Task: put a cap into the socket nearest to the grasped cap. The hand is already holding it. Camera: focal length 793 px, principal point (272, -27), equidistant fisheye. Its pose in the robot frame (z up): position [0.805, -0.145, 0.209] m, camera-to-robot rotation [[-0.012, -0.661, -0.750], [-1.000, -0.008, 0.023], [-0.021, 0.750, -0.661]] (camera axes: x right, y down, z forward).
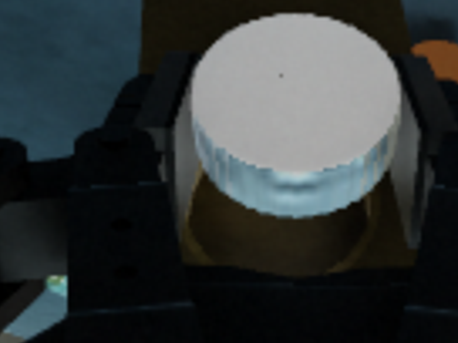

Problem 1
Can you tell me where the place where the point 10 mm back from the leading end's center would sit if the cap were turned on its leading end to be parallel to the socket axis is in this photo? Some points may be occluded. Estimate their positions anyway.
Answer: (296, 105)
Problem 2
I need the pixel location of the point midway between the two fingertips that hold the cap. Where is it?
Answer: (295, 110)
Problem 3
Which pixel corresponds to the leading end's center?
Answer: (295, 131)
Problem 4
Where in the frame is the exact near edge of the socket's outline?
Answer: (276, 284)
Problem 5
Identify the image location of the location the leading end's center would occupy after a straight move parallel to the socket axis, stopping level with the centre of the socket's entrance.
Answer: (294, 180)
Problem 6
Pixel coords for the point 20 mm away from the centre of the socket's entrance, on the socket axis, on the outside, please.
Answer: (277, 153)
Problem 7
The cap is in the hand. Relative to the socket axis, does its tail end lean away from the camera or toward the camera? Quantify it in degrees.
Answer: away, 7 deg
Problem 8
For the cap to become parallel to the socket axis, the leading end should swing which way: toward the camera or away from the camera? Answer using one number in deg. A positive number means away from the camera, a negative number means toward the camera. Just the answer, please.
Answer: +7
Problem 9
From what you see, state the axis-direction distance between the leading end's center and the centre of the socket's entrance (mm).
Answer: 21.2 mm
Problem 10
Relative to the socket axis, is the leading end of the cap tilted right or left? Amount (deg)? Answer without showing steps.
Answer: 0 deg
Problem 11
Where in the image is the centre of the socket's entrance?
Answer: (277, 197)
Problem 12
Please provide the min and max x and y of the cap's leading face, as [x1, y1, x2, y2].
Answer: [195, 57, 395, 218]
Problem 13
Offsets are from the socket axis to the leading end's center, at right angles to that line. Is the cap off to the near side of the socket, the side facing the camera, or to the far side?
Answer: far
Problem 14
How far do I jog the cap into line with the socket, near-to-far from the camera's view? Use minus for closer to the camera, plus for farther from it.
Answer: -4.2 mm
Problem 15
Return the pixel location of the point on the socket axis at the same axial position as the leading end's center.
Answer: (276, 150)
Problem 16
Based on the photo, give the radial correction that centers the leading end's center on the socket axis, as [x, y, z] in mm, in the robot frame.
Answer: [0.0, 3.5, 4.3]
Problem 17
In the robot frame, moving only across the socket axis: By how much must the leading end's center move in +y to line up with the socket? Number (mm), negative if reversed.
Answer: +3.5
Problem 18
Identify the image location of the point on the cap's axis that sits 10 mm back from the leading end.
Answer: (296, 99)
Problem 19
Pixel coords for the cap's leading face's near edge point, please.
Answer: (295, 218)
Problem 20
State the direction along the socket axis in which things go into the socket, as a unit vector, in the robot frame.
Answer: [-1.00, 0.00, 0.00]
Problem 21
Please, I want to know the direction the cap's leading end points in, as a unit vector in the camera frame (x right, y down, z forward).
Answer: [0.01, 0.74, 0.67]
